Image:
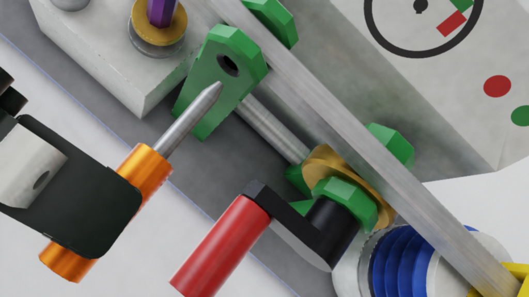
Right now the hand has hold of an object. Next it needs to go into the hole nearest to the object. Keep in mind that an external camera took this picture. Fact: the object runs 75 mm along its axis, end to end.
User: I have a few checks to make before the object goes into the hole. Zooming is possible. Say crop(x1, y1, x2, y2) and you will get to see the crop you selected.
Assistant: crop(160, 40, 270, 150)
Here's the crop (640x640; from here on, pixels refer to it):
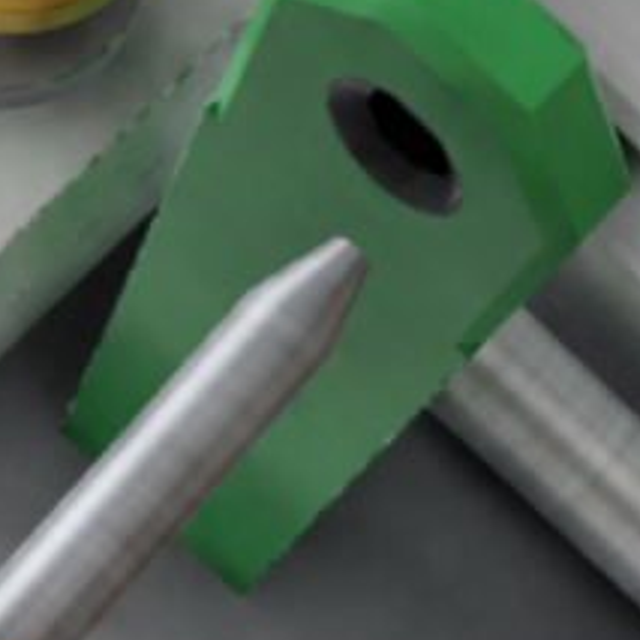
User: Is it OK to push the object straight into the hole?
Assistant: No. Swing the object's rear end 3.2° toward the top of the picture, pivoting on its leading end. Shift the object 2.6 mm toward the top of the picture and 1.0 mm away from the viewer. Then guide it straight in.
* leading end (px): (351, 254)
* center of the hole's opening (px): (394, 148)
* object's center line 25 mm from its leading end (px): (76, 567)
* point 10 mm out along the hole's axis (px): (286, 256)
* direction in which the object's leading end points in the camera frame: [0.57, -0.75, 0.34]
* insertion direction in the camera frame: [0.61, -0.71, 0.36]
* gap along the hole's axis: 7.4 mm
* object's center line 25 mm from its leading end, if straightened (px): (58, 549)
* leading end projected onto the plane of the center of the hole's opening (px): (430, 174)
